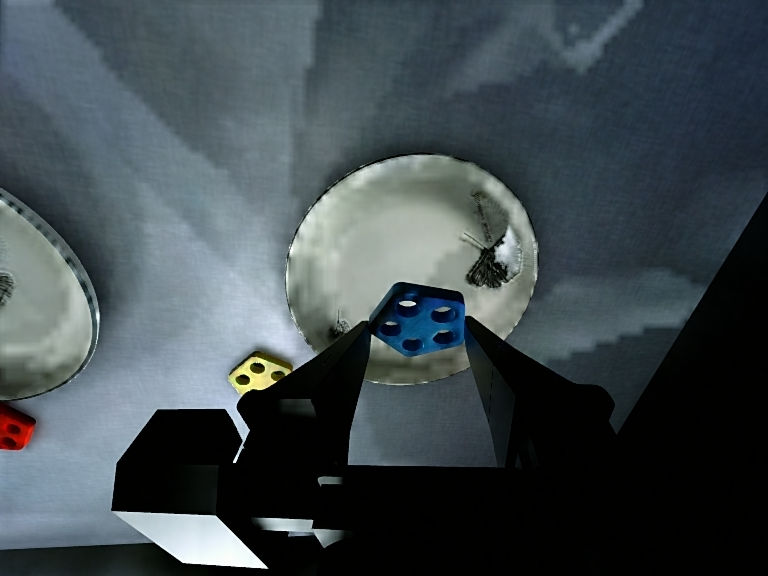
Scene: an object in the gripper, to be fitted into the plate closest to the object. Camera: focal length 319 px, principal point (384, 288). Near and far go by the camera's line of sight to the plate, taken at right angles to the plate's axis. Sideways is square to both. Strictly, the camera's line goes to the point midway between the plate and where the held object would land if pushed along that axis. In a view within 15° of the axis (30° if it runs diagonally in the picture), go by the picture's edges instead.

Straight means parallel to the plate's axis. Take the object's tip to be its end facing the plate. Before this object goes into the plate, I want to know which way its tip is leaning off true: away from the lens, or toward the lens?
Toward the lens
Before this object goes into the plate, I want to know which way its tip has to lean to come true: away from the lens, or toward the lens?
Away from the lens
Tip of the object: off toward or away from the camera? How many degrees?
Toward, 13°
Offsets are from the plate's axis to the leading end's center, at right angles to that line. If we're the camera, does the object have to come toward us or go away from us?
away from us
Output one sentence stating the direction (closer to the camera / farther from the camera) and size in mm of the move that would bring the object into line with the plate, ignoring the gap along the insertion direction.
Move it 12.5 mm farther from the camera.
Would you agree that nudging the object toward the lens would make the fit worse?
Yes
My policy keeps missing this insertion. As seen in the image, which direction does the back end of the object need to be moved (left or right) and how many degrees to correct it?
Right, 14 degrees
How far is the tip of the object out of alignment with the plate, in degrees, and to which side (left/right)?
14 degrees, right
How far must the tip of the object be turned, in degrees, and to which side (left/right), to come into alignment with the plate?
14 degrees, left
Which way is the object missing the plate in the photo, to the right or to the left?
It's missing it to the left.
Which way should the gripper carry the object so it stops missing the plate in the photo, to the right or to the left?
It should carry it to the right.
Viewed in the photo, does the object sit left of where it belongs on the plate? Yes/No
Yes
